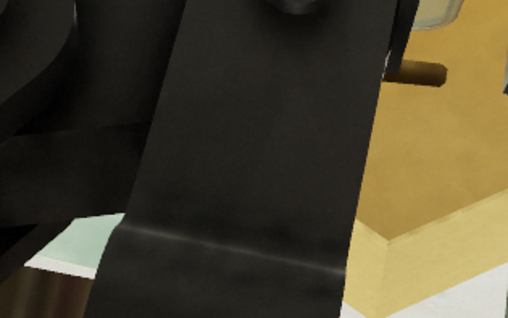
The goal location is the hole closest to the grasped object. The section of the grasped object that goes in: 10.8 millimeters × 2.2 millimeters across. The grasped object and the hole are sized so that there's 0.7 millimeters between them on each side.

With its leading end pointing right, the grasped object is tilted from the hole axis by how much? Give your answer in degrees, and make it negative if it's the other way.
-4

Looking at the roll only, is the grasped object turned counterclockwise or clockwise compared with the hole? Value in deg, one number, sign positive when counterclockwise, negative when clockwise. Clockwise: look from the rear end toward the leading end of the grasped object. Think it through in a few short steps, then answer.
Across its leading end, its midline runs from (375, 25) to (438, 29)
Matched to the hole, that would run from (375, 23) to (438, 31)
So it's rolled about 4° counterclockwise
=> 4

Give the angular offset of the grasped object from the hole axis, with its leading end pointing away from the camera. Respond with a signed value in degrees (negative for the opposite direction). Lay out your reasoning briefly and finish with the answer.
If it were straight, the grasped object would be seen about 28° from end-on
It's seen about 27° from end-on
Its rear end leans 28 - 27 = 1° closer to the camera, so its leading end points farther from the camera
=> 1

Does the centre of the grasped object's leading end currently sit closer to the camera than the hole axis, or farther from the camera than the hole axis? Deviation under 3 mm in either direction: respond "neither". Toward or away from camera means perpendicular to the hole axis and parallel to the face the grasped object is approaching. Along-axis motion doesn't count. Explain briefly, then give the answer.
Leading end at (407, 27), hole at (401, 71)
Gap along the axis ≈ 15.6 mm
Pushed straight in, it lands at (398, 82)
Its miss has a component of 11.1 px closer to the camera
Scale that way ≈ 6.81 px/mm
Offset = 11.1 / 6.81 = 1.6 mm
=> neither
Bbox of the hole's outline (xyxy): [355, 56, 447, 87]
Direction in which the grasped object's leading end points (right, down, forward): [-0.12, 0.46, 0.88]
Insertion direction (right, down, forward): [-0.05, 0.49, 0.87]
